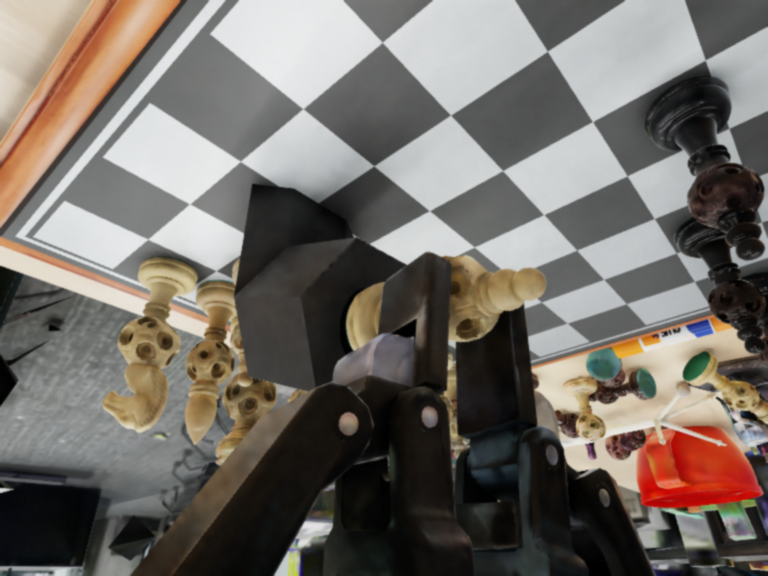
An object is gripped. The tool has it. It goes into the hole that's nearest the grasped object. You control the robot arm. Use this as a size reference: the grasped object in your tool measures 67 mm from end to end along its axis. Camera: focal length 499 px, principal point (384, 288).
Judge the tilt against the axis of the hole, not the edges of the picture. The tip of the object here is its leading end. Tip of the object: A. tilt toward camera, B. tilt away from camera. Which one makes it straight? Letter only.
A
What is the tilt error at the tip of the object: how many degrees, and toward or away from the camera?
11° away from the camera
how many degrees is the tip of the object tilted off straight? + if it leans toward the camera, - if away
-11°
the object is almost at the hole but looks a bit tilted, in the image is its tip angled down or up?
its tip is angled down.
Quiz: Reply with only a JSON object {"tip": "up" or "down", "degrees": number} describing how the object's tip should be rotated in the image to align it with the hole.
{"tip": "up", "degrees": 12}
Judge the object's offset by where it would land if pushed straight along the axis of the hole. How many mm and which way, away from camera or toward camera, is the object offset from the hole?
3.8 mm toward the camera.
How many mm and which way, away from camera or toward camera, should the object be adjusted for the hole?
3.8 mm away from the camera.
